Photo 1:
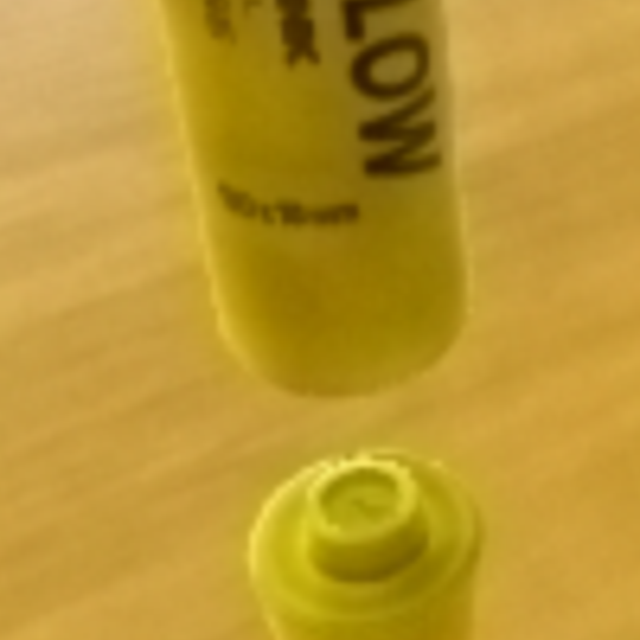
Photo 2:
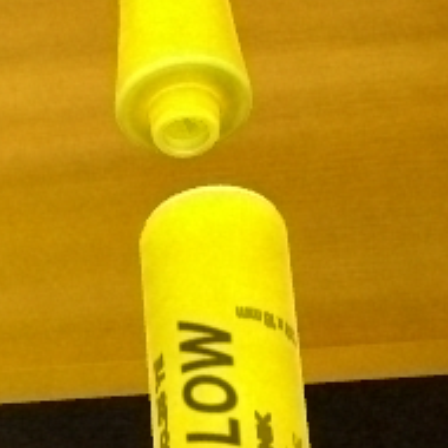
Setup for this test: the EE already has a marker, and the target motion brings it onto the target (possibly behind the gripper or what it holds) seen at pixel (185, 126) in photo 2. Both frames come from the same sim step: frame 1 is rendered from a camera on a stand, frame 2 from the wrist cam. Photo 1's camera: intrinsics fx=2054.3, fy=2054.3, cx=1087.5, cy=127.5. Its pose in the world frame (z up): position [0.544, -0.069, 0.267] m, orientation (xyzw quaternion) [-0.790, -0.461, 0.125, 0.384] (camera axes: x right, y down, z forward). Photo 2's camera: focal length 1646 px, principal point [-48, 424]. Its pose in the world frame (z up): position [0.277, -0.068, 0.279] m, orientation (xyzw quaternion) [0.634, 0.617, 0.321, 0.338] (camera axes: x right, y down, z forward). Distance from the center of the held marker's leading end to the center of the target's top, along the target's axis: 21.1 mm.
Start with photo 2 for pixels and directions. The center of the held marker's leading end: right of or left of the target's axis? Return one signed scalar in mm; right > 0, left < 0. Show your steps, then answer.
Leading end at [211, 230], target at [185, 126]
Gap along the axis ≈ 21.1 mm
Pushed straight on, it lands at [199, 110]
Its miss has a component of 15.5 px right
Scale that way ≈ 7.56 px/mm
Offset = 15.5 / 7.56 = 2.1 mm
=> +2.1

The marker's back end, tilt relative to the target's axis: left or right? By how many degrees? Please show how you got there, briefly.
Leading end at [211, 230]
30 mm back along its center line: [229, 427]
If it were straight, that would be at [232, 427]
The difference has a component of 2.5 px left
At about 8.75 px/mm, that's 2.5 / 8.75 = 0.3 mm
Its back end leans asin(0.3 / 30) = 1° that way, so its leading end points right
=> 1 degree left

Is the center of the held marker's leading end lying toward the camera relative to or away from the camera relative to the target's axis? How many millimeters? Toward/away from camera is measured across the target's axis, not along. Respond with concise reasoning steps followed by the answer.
Photo 2: leading end at [211, 230], target at [185, 126]
Photo 1: leading end at [349, 313], target at [363, 512]
Let g be the gap along the axis, d the offset away from photo 2's camera, and s the offset to the right in photo 2
s ≈ 2.1 mm
In photo 2 it looks 13.3 mm out along the axis: 0.72 g + 0.7 d = 13.3
In photo 1 it looks 15.1 mm out along the axis: 0.6 g - 0.74 d + 0.3 s = 15.1
Solving: g = 21.0 mm, d = -2.6 mm
=> 2.6 mm toward

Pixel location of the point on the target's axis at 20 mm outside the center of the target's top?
[196, 239]

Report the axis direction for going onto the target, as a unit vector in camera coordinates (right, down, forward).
[0.01, -0.82, 0.57]

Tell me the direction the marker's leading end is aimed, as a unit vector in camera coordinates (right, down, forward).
[0.02, -0.83, 0.56]

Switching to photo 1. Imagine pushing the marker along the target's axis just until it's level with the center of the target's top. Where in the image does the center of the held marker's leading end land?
[371, 480]
